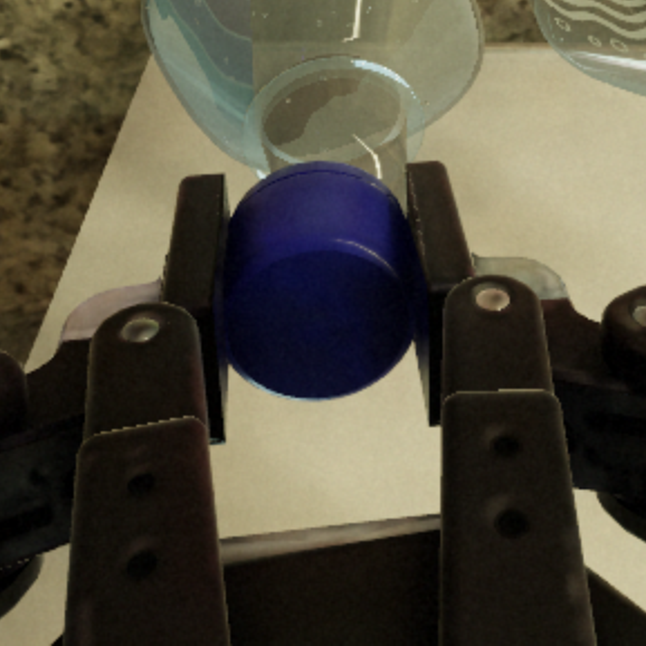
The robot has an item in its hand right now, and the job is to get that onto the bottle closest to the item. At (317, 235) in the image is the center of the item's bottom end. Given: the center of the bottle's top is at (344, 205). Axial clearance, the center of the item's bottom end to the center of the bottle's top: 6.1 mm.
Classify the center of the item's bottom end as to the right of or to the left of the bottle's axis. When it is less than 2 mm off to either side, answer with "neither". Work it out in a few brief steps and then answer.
Leading end at (317, 235), bottle at (344, 205)
Gap along the axis ≈ 6.1 mm
Pushed straight on, it lands at (314, 208)
Its miss has a component of 30.0 px to the left
Scale that way ≈ 6.09 px/mm
Offset = 30.0 / 6.09 = 4.9 mm
Final answer: Left
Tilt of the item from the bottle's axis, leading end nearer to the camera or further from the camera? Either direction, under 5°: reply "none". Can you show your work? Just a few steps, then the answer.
If it were straight, the item would be seen about 45° from end-on
It's seen about 35° from end-on
Its back end leans 45 - 35 = 10° nearer to the camera, so its leading end points further from the camera
Final answer: Further
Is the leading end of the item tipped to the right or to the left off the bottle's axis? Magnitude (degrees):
Right, 3°
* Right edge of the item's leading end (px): (406, 223)
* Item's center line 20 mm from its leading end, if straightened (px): (328, 336)
